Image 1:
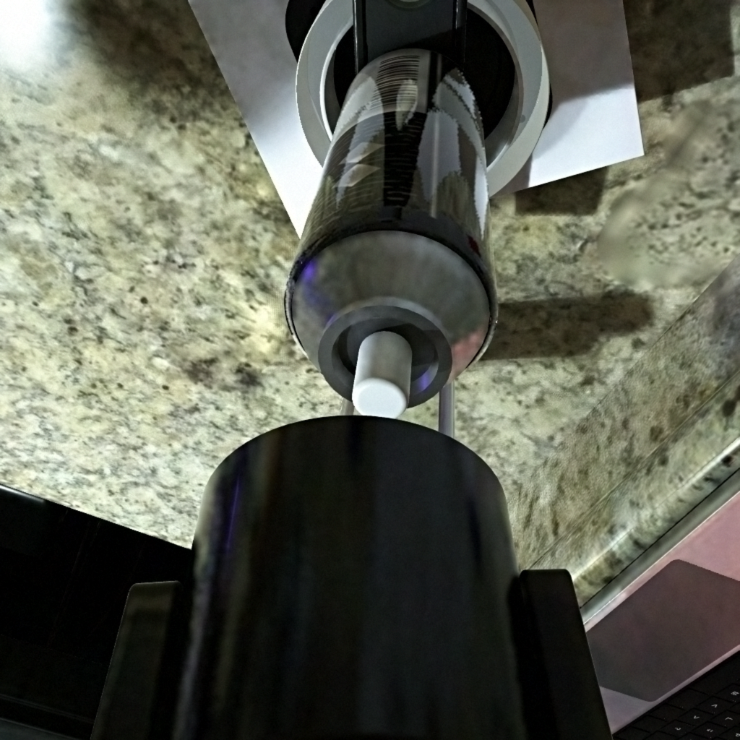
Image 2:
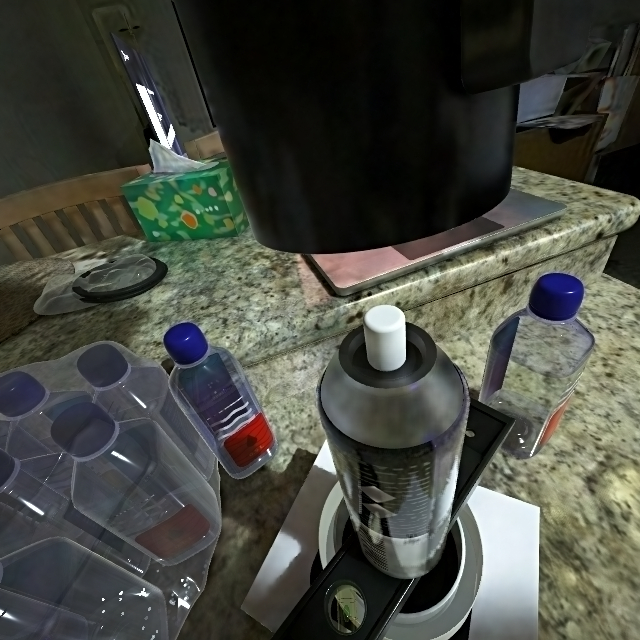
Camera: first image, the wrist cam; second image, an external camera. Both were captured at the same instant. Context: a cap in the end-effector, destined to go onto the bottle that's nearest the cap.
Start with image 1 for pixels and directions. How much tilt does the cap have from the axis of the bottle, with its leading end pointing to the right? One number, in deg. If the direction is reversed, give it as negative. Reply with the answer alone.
-5.4

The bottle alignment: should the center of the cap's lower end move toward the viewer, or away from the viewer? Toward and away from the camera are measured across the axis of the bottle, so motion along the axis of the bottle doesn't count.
Away

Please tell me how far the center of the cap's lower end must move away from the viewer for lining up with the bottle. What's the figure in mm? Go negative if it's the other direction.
3.3
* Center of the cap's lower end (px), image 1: (354, 522)
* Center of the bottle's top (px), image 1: (379, 402)
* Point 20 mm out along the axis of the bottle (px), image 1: (371, 474)
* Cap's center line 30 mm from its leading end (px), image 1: (352, 697)
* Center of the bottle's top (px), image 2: (383, 315)
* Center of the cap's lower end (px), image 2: (370, 201)
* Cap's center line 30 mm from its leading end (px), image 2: (346, 15)
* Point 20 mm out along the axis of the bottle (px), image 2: (379, 253)
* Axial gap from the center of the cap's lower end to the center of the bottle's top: 34.5 mm
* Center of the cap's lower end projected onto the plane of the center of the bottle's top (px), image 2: (380, 324)
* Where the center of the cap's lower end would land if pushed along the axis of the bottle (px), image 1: (371, 389)
